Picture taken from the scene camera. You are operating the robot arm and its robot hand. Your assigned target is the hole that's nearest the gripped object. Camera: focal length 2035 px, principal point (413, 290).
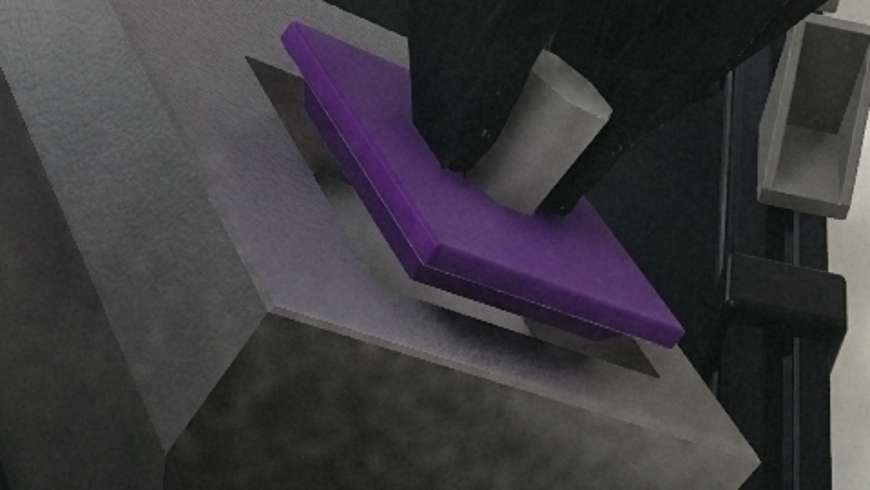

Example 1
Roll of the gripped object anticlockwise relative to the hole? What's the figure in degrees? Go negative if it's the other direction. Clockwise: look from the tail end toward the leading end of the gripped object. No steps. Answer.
3
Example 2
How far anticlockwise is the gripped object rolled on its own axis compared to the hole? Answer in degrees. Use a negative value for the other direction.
3
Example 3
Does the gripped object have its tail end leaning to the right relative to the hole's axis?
Yes
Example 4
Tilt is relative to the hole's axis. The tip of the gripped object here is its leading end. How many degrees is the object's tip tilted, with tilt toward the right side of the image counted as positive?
-2°
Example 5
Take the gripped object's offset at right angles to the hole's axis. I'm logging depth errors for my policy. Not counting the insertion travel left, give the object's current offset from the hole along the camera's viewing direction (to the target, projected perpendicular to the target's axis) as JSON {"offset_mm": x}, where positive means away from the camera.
{"offset_mm": -10}
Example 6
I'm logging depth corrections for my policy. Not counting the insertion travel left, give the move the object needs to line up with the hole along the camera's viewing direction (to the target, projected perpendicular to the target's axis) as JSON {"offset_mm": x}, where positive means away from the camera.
{"offset_mm": 10}
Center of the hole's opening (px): (451, 216)
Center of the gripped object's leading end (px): (449, 226)
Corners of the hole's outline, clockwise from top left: (242, 53), (509, 161), (662, 380), (377, 285)
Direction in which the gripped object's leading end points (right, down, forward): [-0.58, 0.73, 0.36]
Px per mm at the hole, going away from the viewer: 2.2
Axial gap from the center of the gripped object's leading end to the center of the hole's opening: 2 mm
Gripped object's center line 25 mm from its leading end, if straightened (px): (549, 93)
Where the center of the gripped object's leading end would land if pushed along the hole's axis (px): (441, 237)
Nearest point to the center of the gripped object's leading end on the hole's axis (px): (459, 205)
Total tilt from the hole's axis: 2°
